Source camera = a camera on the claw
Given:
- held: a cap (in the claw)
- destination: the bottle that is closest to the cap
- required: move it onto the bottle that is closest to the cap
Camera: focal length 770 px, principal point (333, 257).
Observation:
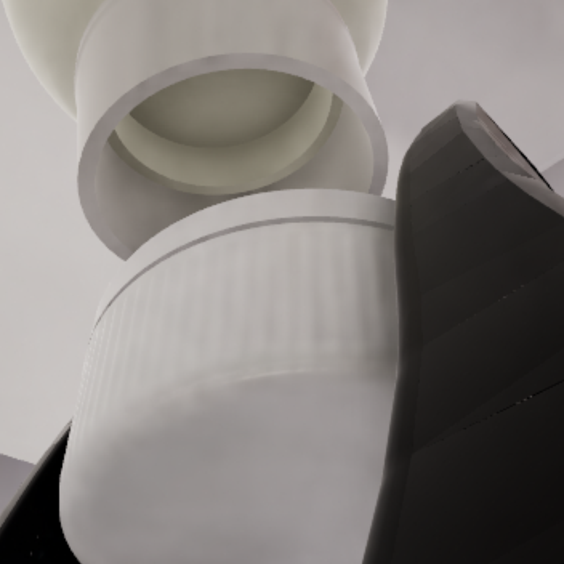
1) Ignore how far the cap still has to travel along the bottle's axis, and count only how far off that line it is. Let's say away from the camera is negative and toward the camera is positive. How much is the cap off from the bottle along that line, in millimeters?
-3 mm
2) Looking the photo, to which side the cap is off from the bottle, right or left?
Right
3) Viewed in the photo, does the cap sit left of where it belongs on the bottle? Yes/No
No
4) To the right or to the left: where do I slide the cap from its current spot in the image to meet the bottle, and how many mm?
To the left, 3 mm
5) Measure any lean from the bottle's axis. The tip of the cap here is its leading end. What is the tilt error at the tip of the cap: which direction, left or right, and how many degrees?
Right, 8°
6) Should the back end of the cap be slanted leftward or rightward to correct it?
It should be slanted rightward.
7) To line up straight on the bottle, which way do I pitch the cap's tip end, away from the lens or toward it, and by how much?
Toward the lens, 9°
